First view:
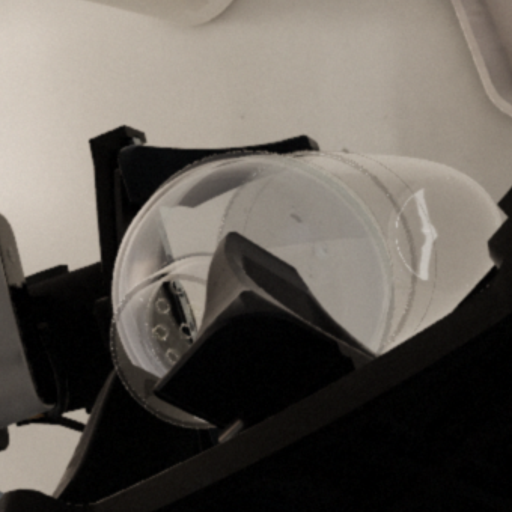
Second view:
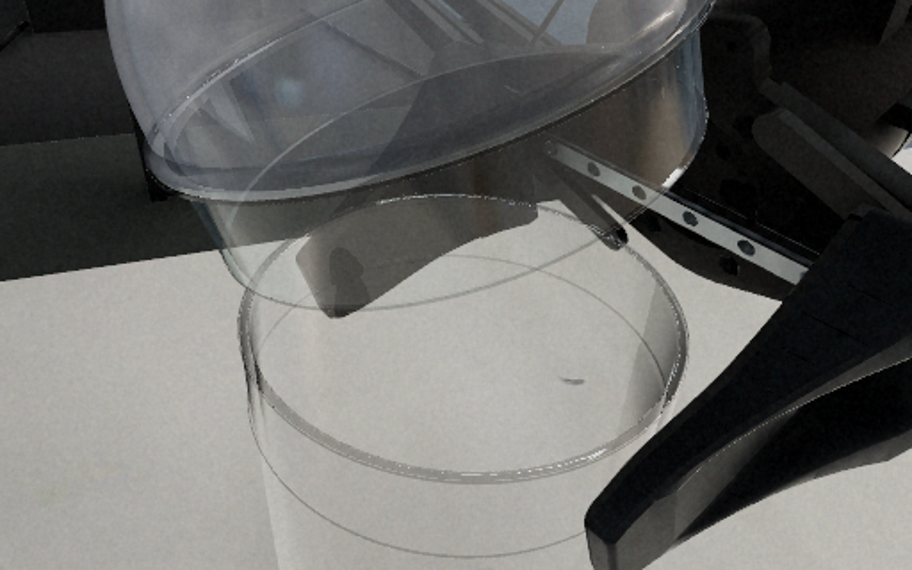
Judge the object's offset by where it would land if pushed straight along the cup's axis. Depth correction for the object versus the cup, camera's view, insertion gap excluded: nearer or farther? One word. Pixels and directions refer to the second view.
farther
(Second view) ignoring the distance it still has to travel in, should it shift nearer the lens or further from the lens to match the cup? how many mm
further from the lens, 1.8 mm
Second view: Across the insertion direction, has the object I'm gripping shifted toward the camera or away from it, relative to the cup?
It has shifted toward the camera.
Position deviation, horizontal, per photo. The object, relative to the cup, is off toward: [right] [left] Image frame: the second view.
Left
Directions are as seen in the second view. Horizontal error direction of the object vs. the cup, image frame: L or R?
L
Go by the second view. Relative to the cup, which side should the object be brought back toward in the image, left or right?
Right
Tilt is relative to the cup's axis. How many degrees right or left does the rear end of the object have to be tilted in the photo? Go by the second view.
19° right.
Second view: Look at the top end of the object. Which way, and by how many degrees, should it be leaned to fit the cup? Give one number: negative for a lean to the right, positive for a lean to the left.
-19°
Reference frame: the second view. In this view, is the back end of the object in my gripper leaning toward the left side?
Yes
